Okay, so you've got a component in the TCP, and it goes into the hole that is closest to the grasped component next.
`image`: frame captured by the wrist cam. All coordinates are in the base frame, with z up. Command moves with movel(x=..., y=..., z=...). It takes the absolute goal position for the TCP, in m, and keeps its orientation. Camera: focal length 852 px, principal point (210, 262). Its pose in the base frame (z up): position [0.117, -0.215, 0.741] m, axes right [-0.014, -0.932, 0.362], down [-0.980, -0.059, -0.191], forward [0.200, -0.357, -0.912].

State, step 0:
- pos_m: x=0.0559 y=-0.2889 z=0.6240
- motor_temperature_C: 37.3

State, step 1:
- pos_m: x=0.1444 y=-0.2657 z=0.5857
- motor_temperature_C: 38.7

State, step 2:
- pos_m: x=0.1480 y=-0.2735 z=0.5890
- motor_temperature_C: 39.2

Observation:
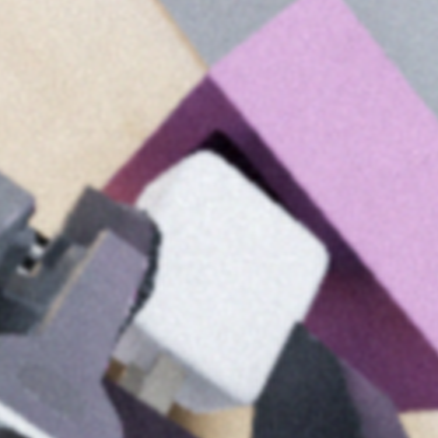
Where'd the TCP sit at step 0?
x=0.0559 y=-0.2889 z=0.6240
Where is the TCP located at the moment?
x=0.1480 y=-0.2735 z=0.5890
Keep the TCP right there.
movel(x=0.1480, y=-0.2735, z=0.5890)
